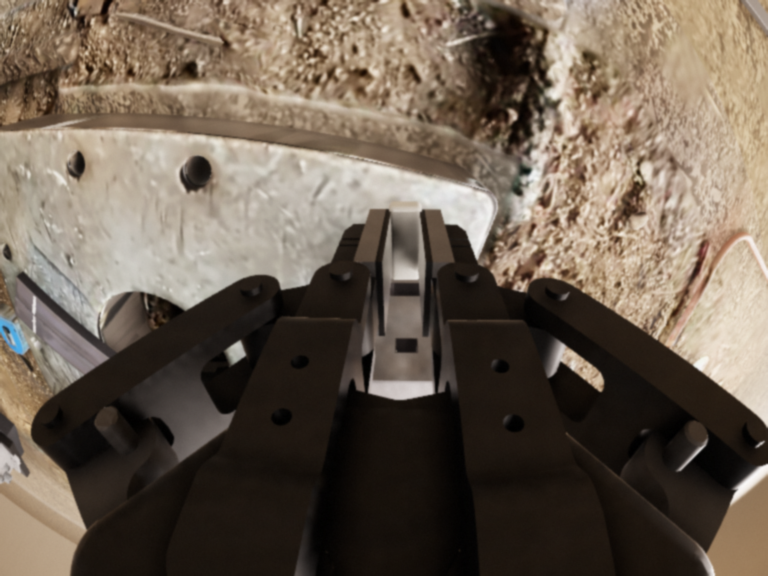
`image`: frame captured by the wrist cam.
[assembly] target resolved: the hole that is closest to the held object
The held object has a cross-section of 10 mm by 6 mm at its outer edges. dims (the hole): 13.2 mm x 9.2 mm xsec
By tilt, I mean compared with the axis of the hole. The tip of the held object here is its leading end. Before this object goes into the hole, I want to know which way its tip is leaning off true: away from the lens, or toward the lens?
Away from the lens

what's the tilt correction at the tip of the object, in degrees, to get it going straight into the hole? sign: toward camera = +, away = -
+8°

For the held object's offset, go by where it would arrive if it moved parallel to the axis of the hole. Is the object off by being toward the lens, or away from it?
Toward the lens, 8.9 mm.
